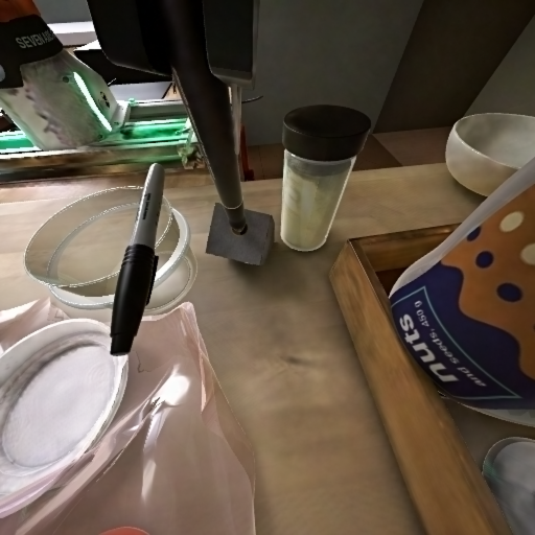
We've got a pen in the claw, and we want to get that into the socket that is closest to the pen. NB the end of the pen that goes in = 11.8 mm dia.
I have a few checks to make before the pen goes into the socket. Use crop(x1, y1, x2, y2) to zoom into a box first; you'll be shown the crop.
crop(180, 170, 290, 280)
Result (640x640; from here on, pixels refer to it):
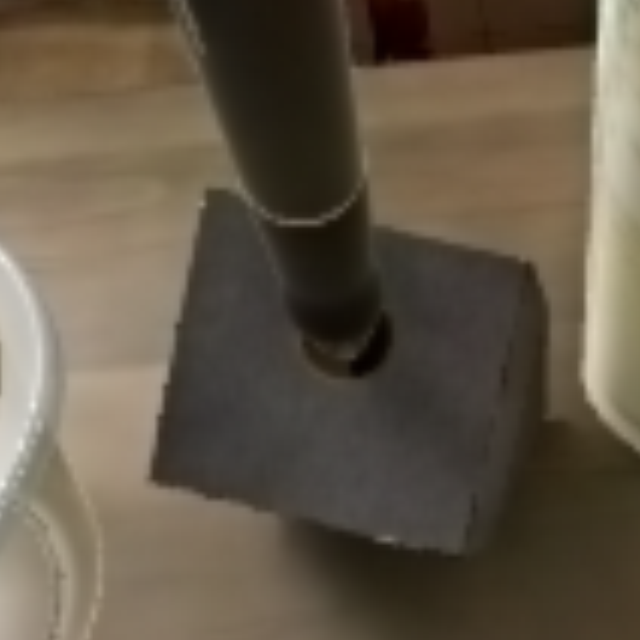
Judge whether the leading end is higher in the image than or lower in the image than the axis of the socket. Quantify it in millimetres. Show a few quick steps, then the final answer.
Leading end at (347, 350), socket at (345, 332)
Gap along the axis ≈ 0.4 mm
Pushed straight in, it lands at (348, 351)
Its miss has a component of 18.7 px toward the bottom of the picture
Scale that way ≈ 7.64 px/mm
Offset = 18.7 / 7.64 = 2.4 mm
Final answer: Lower, 2.4 mm
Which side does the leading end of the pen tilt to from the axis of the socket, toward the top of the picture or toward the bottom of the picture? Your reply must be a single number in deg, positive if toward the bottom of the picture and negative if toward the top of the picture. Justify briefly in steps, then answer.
Leading end at (347, 350)
50 mm back along its center line: (303, 174)
If it were straight, that would be at (212, 289)
The difference has a component of 117.5 px toward the top of the picture
At about 11.8 px/mm, that's 117.5 / 11.8 = 10.0 mm
Its rear end leans asin(10.0 / 50) = 12° that way, so its leading end points toward the bottom of the picture
Final answer: 12
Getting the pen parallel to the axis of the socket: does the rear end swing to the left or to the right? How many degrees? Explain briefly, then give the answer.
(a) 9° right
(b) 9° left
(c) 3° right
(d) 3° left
Leading end at (347, 350)
50 mm back along its center line: (303, 174)
If it were straight, that would be at (212, 289)
The difference has a component of 87.3 px to the right
At about 11.13 px/mm, that's 87.3 / 11.13 = 7.8 mm
Its rear end leans asin(7.8 / 50) = 9° that way, so its leading end points to the left
Final answer: b
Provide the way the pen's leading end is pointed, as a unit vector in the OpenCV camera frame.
[-0.07, 0.11, 0.99]
